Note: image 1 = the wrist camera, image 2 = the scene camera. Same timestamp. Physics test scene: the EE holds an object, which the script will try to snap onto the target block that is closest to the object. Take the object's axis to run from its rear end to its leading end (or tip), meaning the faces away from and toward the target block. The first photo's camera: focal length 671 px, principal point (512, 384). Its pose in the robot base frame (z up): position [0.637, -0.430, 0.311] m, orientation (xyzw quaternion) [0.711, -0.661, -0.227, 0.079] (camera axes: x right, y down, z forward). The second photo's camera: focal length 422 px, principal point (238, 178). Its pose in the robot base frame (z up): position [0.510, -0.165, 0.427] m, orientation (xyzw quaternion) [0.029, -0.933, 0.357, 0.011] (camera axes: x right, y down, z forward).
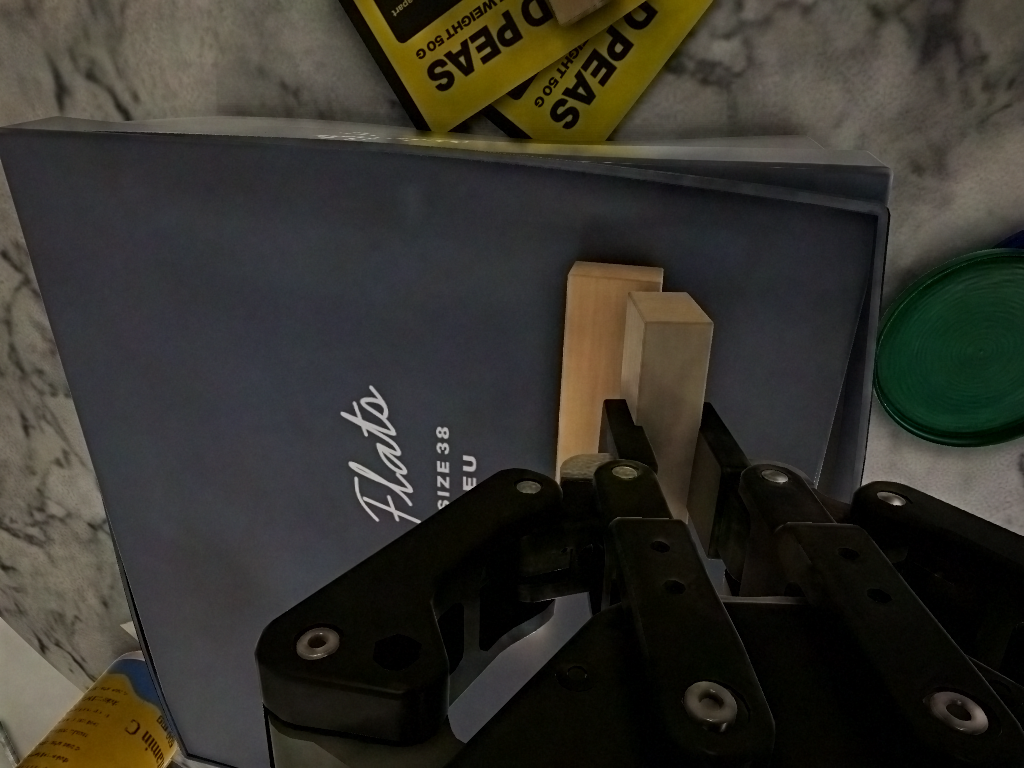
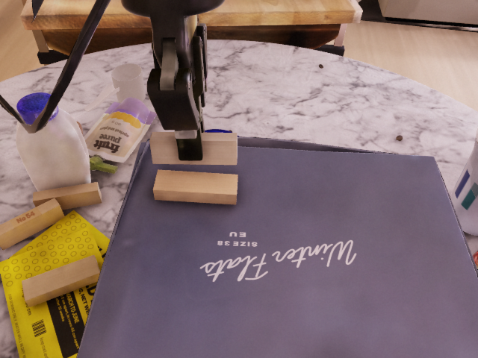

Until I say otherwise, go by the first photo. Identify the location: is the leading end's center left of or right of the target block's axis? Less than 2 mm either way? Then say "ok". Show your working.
Leading end at (644, 430), target block at (602, 403)
Gap along the axis ≈ 15.6 mm
Pushed straight on, it lands at (646, 404)
Its miss has a component of 43.3 px right
Scale that way ≈ 3.52 px/mm
Offset = 43.3 / 3.52 = 12.3 mm
Final answer: right
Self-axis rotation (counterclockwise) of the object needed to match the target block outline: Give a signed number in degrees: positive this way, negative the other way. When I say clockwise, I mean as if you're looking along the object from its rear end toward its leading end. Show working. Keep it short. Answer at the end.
Across its leading end, its midline runs from (616, 429) to (672, 430)
Matched to the target block, that would run from (616, 429) to (672, 431)
So it's rolled about 1° counterclockwise
Final answer: -1
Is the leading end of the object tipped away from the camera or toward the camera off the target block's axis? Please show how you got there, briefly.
Leading end at (644, 430)
20 mm back along its center line: (658, 467)
If it were straight, that would be at (640, 469)
The difference has a component of 4.2 px toward the camera
At about 3.6 px/mm, that's 4.2 / 3.6 = 1.2 mm
Its rear end leans asin(1.2 / 20) = 3° that way, so its leading end points away from the camera
Final answer: away
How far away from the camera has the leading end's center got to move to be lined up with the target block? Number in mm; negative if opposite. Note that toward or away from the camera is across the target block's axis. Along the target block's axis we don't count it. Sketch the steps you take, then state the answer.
The first photo: leading end at (644, 430), target block at (602, 403)
The second photo: leading end at (195, 160), target block at (196, 181)
Let g be the gap along the axis, d the offset away from the first photo's camera, and s the offset to the right in the first photo
s ≈ 12.3 mm
In the first photo it looks 4.4 mm out along the axis: 0.45 g + 0.89 d - 0.06 s = 4.4
In the second photo it looks 19.7 mm out along the axis: 0.66 g - 0.15 d + 0.73 s = 19.7
Solving: g = 15.7 mm, d = -2.2 mm
Final answer: 2.2
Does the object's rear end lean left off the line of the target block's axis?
no
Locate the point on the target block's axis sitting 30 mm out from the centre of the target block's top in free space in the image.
(591, 456)
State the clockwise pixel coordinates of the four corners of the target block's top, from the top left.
(566, 272), (664, 280), (634, 517), (552, 504)
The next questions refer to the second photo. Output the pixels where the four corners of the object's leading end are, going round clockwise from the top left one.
(155, 155), (237, 156), (236, 165), (152, 164)
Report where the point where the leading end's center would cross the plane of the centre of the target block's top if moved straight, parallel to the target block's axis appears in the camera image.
(196, 171)
